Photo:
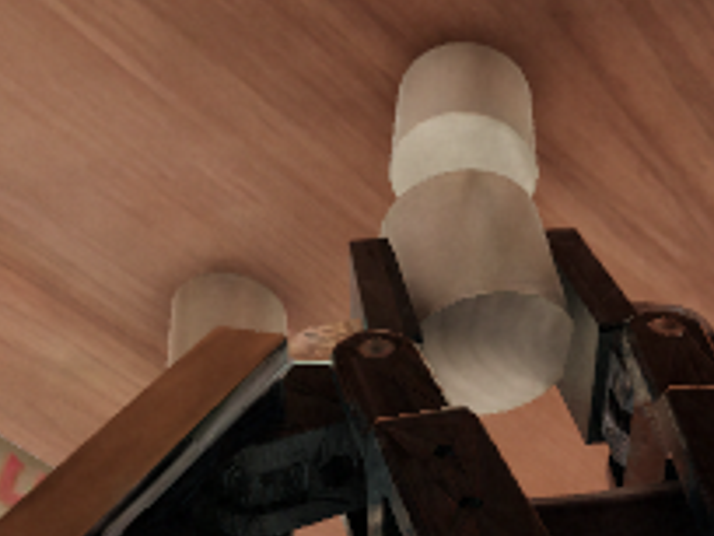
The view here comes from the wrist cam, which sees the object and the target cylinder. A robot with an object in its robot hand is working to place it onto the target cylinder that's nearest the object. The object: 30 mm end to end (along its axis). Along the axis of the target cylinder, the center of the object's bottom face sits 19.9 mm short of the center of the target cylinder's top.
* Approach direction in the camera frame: [0.10, -0.68, 0.72]
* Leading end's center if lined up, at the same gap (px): (462, 241)
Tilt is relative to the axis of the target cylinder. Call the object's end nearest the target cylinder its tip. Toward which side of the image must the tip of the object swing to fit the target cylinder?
Right
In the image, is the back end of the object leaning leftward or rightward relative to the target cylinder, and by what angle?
Rightward, 10°
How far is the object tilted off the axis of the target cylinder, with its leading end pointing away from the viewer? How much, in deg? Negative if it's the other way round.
-2
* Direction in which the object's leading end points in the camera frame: [-0.09, -0.70, 0.71]
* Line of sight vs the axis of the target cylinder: 35°
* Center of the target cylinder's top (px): (463, 176)
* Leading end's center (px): (459, 233)
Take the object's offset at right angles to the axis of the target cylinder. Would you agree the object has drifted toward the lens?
Yes
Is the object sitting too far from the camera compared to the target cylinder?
No
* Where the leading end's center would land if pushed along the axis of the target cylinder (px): (460, 168)
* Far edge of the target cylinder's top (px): (462, 235)
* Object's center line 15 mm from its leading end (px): (474, 290)
